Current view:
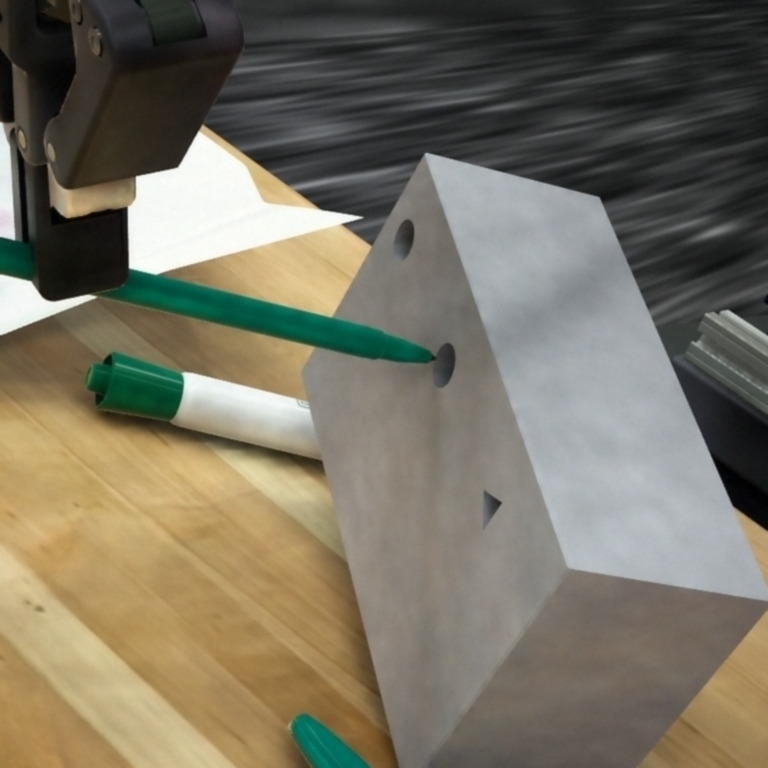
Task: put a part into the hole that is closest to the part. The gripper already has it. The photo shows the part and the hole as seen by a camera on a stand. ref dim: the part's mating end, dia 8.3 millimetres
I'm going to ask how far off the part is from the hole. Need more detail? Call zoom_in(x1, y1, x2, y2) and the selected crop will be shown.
zoom_in(300, 280, 500, 480)
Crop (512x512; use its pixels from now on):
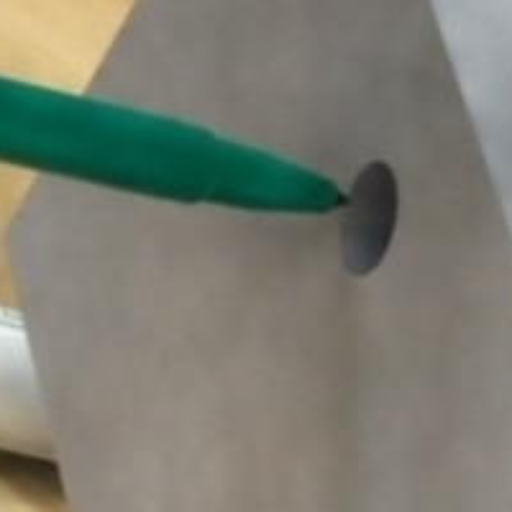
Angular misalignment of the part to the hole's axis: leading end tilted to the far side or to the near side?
Far side
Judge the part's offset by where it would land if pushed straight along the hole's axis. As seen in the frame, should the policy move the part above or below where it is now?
Below
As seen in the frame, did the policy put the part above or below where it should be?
Above
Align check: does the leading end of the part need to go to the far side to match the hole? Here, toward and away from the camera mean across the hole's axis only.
No
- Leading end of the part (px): (349, 202)
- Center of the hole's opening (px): (368, 219)
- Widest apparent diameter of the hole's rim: 118 px
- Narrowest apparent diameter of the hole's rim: 54 px
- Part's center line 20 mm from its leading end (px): (205, 168)
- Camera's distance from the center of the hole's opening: 55.3 cm
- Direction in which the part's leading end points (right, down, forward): [0.75, 0.17, 0.64]
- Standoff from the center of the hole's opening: 0 mm
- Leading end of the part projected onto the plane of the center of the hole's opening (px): (350, 202)
